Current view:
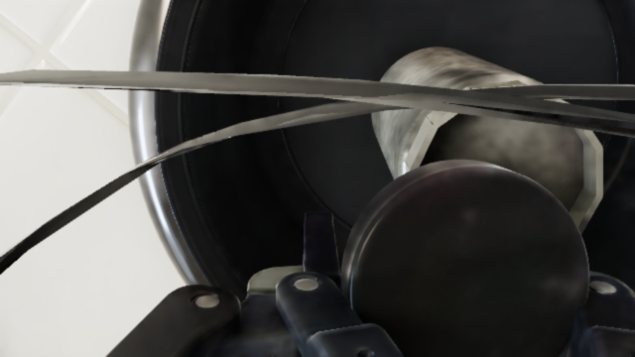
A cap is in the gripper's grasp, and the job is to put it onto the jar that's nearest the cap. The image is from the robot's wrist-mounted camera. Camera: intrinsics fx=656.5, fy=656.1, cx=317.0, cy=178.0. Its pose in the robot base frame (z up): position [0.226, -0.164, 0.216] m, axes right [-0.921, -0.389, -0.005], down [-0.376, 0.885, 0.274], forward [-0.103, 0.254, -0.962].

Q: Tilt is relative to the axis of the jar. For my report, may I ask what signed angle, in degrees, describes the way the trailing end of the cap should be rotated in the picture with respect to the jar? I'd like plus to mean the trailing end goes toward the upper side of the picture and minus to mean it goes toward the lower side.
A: -7°

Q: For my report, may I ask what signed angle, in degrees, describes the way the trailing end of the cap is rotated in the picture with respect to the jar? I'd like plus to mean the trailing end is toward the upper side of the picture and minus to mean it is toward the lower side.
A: +7°

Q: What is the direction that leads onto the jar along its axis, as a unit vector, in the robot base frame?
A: [0.00, 0.00, -1.00]

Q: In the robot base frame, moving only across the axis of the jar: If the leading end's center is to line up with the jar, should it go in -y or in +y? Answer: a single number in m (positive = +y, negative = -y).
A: -0.0192

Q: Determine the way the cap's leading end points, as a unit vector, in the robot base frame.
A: [0.04, 0.14, -0.99]

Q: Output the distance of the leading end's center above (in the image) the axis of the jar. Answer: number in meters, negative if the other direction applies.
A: -0.0163

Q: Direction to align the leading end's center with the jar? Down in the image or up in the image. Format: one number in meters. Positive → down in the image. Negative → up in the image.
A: -0.0163

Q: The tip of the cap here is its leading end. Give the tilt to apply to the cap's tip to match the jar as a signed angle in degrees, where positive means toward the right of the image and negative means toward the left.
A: +5°

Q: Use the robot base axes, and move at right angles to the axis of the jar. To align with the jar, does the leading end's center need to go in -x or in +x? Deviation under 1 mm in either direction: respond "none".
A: -x

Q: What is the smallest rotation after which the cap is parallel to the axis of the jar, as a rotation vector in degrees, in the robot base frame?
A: [-8, 2, 0]

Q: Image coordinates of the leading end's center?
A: (454, 272)

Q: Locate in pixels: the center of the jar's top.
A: (507, 183)

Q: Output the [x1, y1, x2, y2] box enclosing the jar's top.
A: [410, 86, 603, 272]

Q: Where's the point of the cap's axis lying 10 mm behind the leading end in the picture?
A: (470, 288)

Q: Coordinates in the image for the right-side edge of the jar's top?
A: (605, 183)

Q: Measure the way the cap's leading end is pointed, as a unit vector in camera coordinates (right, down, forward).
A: [-0.09, -0.16, 0.98]

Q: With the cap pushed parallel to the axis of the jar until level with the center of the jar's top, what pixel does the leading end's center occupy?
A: (448, 259)

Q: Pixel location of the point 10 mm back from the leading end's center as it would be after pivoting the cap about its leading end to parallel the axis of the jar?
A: (465, 294)
